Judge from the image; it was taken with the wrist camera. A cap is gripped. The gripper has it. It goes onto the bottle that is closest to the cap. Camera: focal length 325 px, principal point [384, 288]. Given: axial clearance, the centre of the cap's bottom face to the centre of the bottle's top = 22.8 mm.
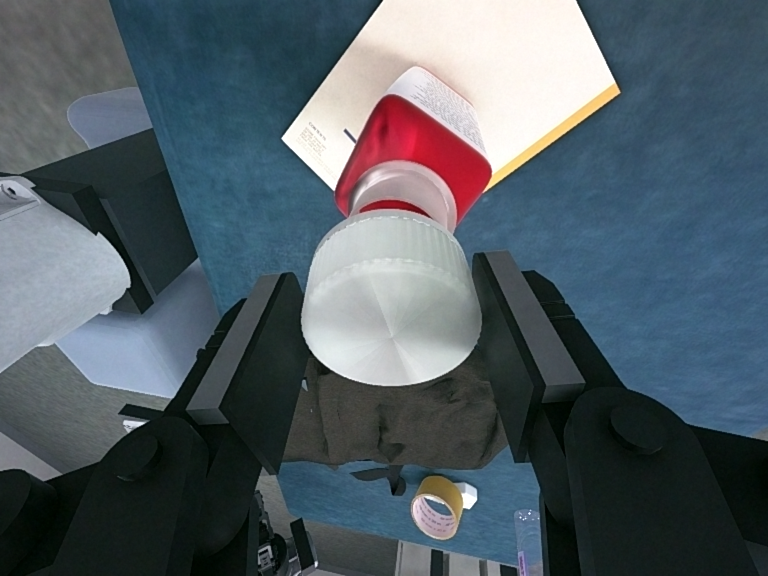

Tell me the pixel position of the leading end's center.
[389, 279]
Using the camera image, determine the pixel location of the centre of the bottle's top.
[393, 247]
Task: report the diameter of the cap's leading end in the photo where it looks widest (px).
155 px
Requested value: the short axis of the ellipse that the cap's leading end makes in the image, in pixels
123 px
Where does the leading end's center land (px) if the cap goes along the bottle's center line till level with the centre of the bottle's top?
[400, 236]
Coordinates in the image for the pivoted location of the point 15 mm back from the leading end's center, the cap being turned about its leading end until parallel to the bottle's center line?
[379, 319]
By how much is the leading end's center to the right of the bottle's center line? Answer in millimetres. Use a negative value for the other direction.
1
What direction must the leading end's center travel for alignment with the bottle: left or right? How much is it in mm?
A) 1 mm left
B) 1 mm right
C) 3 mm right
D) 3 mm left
A
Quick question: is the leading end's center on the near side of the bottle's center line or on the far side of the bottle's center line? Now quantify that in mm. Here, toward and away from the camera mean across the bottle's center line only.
Near side, 4 mm
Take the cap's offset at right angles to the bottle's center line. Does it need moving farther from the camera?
Yes.
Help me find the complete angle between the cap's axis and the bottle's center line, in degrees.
10°
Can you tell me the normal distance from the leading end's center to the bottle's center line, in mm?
5 mm
